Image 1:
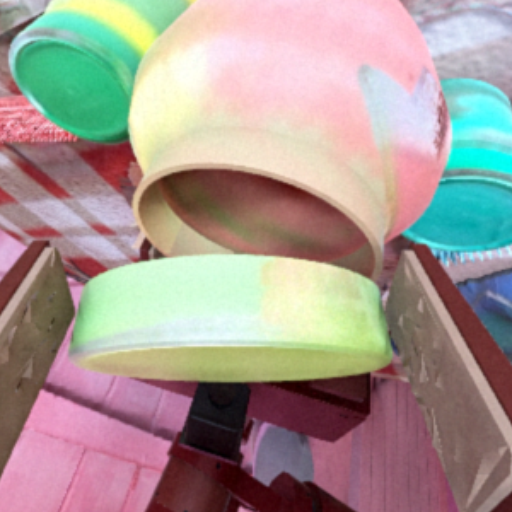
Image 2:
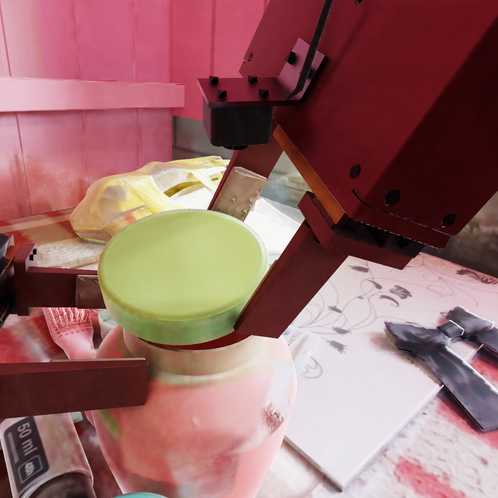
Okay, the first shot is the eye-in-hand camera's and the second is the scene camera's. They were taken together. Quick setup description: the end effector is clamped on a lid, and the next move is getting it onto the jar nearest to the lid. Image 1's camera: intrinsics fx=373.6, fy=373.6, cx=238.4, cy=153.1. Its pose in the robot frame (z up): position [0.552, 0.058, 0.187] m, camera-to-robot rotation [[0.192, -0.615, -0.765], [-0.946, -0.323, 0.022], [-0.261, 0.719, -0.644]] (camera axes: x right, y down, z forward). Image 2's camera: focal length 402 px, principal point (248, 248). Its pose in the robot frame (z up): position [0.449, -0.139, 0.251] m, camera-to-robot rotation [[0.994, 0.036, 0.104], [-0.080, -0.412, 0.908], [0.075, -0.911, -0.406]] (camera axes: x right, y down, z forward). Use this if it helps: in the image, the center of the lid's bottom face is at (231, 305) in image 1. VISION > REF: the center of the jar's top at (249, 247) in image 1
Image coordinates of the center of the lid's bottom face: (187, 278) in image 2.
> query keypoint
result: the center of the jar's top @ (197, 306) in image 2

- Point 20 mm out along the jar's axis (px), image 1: (231, 310)
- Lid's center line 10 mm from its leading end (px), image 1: (231, 343)
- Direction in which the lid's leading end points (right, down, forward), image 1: [0.00, -0.81, 0.58]
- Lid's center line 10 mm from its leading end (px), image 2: (185, 264)
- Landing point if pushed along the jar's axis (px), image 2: (186, 306)
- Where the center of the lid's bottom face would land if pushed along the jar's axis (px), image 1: (246, 254)

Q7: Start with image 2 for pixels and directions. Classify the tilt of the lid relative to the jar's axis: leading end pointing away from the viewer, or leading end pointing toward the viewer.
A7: Away

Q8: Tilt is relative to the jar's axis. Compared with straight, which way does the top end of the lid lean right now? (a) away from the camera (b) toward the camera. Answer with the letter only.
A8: b

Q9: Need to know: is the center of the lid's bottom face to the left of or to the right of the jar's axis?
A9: Left

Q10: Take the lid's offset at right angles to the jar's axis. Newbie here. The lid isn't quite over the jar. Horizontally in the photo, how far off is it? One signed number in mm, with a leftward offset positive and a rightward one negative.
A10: +5.7 mm

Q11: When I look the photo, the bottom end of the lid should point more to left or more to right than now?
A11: left

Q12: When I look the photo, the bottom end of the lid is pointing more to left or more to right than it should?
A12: right
